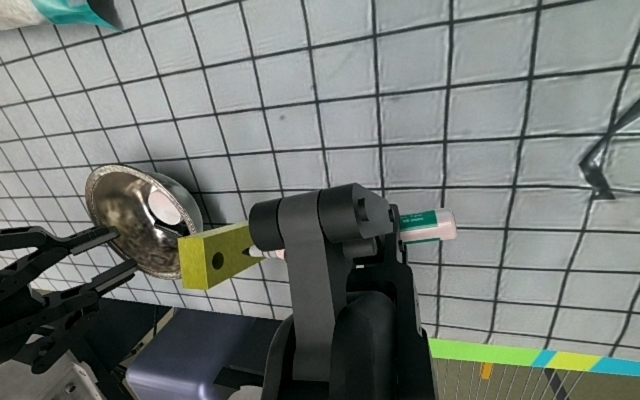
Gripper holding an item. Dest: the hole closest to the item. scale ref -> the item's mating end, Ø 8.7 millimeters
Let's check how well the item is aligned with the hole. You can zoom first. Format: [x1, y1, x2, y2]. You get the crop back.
[170, 210, 270, 310]
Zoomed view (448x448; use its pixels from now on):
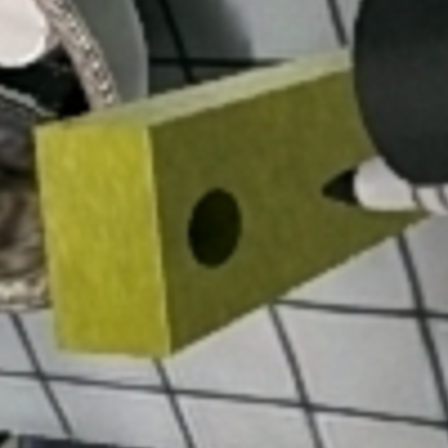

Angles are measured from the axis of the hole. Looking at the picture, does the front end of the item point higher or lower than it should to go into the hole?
lower

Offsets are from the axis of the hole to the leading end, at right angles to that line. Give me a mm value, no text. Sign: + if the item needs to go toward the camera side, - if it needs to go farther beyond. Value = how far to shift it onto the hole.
-6.2

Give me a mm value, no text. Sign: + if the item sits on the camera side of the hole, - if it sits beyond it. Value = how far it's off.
6.2
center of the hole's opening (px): [215, 228]
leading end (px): [323, 191]
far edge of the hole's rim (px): [240, 228]
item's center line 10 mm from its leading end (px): [379, 183]
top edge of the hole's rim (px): [219, 188]
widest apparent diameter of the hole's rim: 80 px
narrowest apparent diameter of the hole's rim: 51 px
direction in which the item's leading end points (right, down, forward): [-0.93, 0.18, 0.33]
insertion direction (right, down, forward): [-0.94, 0.05, 0.33]
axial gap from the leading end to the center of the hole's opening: 24.4 mm
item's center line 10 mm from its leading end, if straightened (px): [380, 192]
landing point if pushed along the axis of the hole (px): [192, 189]
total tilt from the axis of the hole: 8°
